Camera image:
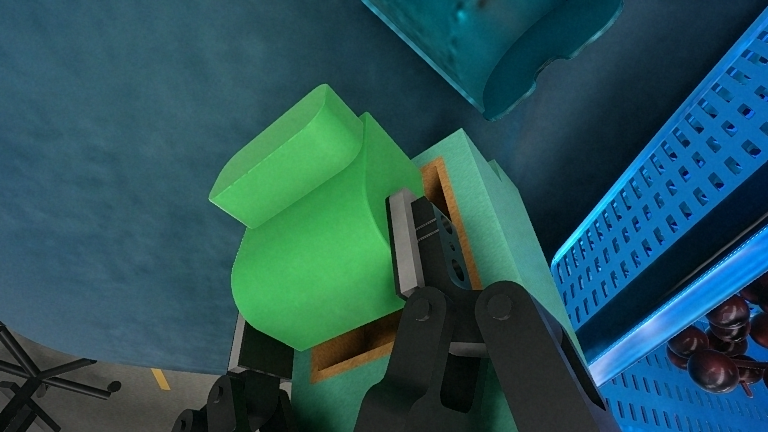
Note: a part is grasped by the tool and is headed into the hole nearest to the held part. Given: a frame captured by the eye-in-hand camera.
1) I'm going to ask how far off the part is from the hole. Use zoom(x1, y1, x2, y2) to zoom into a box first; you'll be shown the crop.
zoom(190, 62, 560, 432)
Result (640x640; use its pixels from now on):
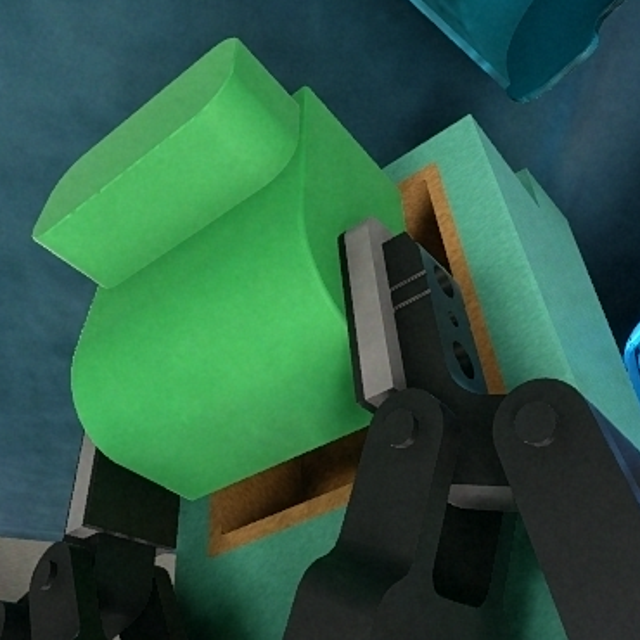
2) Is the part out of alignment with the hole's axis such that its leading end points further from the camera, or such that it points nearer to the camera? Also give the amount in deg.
Nearer, 5°
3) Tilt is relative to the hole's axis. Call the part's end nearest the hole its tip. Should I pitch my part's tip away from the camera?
Yes.
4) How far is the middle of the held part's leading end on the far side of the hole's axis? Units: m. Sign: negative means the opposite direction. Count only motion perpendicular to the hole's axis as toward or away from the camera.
0.0053
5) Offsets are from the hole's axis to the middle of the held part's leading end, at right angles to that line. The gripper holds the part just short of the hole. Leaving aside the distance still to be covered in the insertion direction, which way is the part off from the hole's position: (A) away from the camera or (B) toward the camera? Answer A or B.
A
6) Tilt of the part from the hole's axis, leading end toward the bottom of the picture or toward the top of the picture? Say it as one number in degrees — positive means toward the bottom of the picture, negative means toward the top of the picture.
4
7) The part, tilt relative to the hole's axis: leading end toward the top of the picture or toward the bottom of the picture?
Down
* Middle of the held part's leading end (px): (301, 336)
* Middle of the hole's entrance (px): (329, 346)
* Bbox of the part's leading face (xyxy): [189, 190, 429, 501]
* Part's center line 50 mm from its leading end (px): (137, 205)
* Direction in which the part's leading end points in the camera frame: [0.61, 0.57, 0.55]
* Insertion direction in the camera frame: [0.60, 0.49, 0.63]
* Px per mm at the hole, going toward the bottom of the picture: 4.3
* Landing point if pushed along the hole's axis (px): (313, 343)
